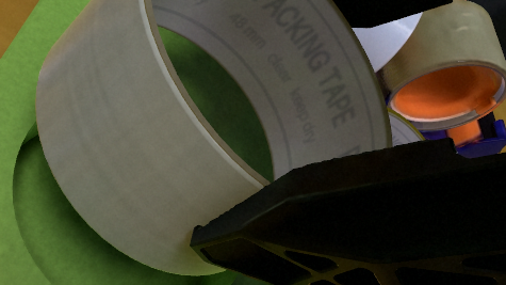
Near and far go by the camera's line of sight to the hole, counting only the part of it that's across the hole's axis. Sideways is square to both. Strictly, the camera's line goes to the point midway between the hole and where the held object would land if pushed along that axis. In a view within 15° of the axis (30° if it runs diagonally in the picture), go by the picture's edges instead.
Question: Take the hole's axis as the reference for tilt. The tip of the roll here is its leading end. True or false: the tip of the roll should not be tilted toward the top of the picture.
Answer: True
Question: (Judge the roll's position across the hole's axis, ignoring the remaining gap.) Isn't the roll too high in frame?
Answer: Yes
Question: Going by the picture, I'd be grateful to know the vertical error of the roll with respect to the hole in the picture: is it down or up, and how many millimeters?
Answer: Up, 8.3 mm
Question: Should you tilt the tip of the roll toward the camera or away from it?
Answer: away
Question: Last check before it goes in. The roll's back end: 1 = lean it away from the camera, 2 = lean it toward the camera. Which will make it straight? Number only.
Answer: 2
